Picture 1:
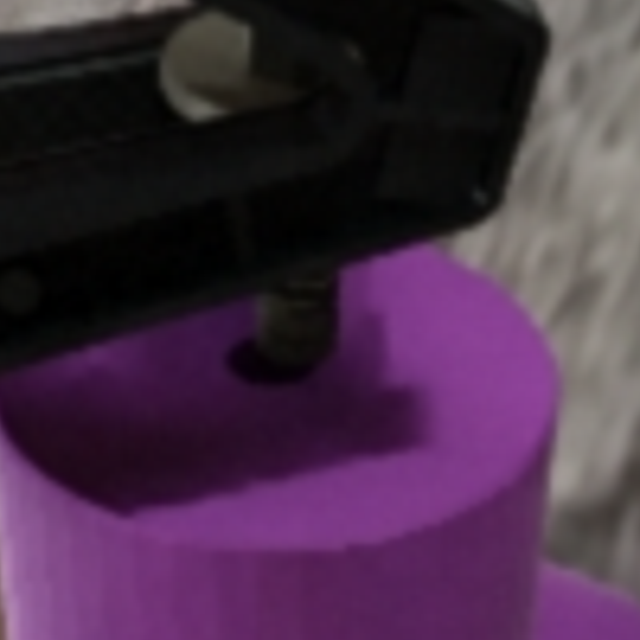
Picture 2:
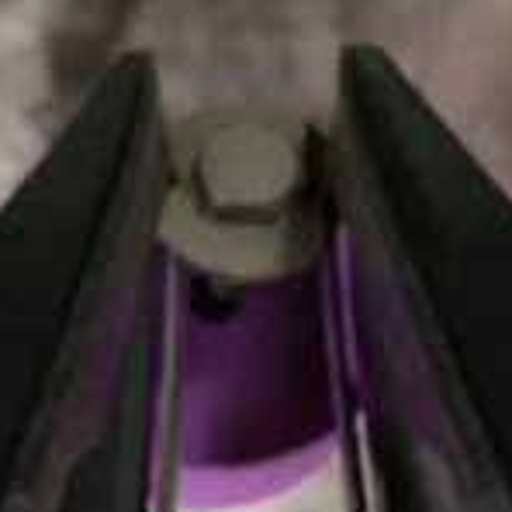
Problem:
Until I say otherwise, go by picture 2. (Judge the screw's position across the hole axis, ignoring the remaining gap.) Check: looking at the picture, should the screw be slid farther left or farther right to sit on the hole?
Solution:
Farther left
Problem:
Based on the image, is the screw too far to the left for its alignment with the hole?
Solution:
No
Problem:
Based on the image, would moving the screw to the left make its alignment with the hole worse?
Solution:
No
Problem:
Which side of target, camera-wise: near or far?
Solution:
Far.
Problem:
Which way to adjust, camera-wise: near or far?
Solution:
Near.
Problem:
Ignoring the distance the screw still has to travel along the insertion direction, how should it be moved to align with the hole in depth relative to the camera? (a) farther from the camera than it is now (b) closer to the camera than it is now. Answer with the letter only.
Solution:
b
